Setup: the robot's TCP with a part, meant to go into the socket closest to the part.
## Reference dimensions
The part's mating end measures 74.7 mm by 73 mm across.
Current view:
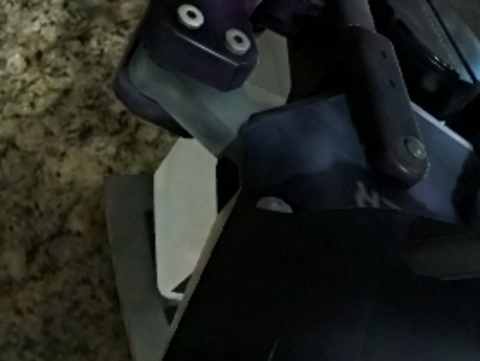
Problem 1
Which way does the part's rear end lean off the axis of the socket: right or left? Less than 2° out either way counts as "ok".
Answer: right
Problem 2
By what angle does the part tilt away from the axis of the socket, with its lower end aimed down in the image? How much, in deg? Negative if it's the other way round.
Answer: 12
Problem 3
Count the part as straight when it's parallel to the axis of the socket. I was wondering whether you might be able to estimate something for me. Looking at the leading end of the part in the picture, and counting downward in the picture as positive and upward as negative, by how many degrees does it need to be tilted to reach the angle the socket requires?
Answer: -12°
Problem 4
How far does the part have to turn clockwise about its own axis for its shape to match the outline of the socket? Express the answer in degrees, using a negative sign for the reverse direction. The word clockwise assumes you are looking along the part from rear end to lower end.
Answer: -11
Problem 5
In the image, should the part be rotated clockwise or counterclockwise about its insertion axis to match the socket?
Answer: counterclockwise
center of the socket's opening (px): [217, 253]
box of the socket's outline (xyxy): [140, 185, 297, 329]
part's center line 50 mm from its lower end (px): [263, 198]
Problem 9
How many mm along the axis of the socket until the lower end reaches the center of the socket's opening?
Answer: Unclear from this far: probably 10 to 39 mm. A closer look would settle it.
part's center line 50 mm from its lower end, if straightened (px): [238, 211]
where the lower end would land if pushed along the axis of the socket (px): [211, 248]
